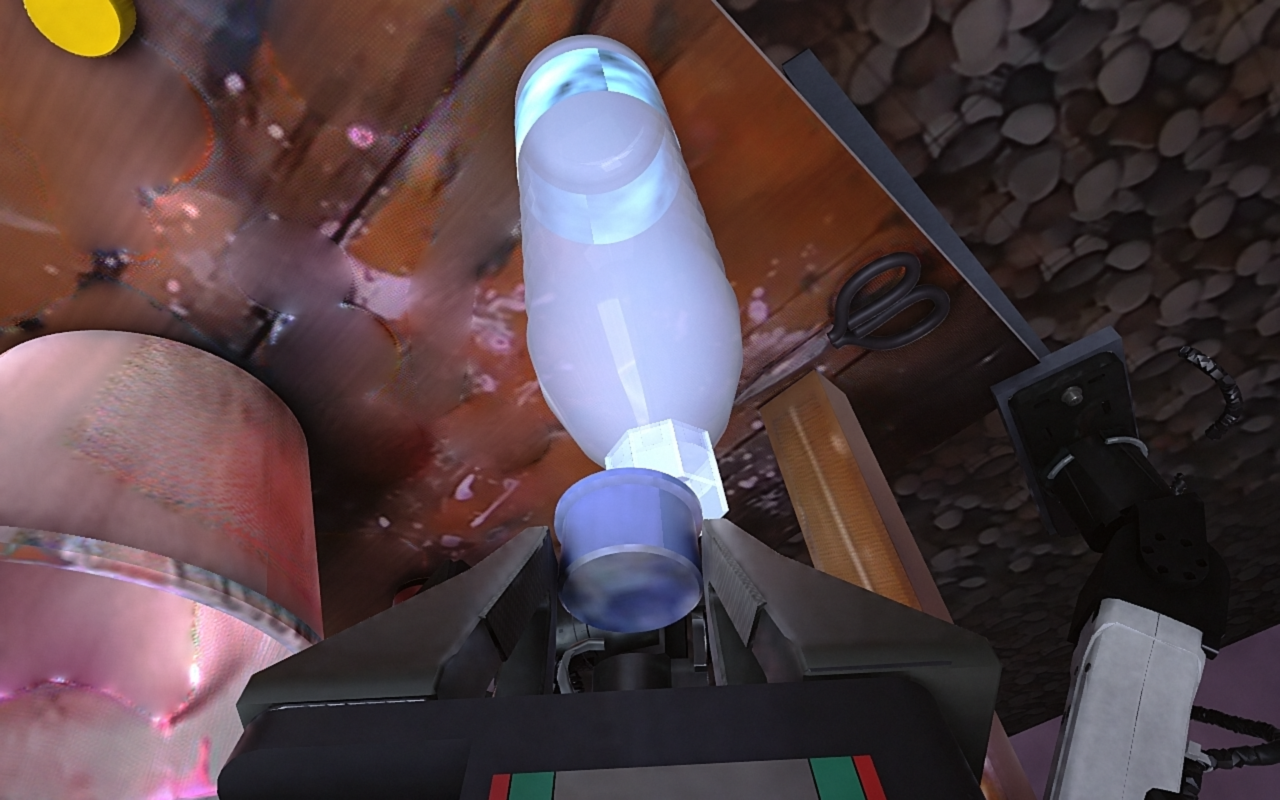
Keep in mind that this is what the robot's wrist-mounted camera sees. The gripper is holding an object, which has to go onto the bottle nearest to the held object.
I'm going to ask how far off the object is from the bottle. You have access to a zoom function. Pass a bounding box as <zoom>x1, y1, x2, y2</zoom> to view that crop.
<zoom>430, 280, 800, 650</zoom>
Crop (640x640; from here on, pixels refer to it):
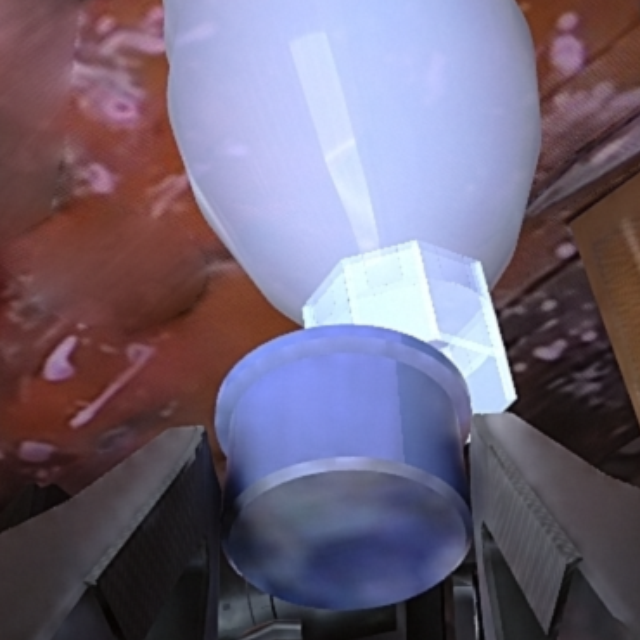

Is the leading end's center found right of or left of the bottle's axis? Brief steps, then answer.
Leading end at (343, 413), bottle at (417, 399)
Gap along the axis ≈ 2.8 mm
Pushed straight on, it lands at (341, 395)
Its miss has a component of 74.3 px left
Scale that way ≈ 7.57 px/mm
Offset = 74.3 / 7.57 = 9.8 mm
Answer: Left

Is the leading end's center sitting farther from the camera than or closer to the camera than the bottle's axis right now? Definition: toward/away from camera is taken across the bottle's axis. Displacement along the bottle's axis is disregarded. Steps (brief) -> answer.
Leading end at (343, 413), bottle at (417, 399)
Gap along the axis ≈ 2.8 mm
Pushed straight on, it lands at (341, 395)
Its miss has a component of 17.4 px closer to the camera
Scale that way ≈ 4.54 px/mm
Offset = 17.4 / 4.54 = 3.8 mm
Answer: Closer

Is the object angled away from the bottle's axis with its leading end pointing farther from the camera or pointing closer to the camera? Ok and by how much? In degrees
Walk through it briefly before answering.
If it were straight, the object would be seen about 54° from end-on
It's seen about 50° from end-on
Its tail end leans 54 - 50 = 4° closer to the camera, so its leading end points farther from the camera
Answer: Farther, 4°

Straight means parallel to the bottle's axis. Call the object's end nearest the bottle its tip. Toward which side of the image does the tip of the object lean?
Right
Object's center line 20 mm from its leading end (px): (347, 544)
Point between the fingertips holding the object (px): (343, 468)
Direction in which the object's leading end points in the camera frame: [-0.03, -0.65, 0.76]
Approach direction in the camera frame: [-0.14, -0.70, 0.70]
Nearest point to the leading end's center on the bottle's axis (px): (420, 416)
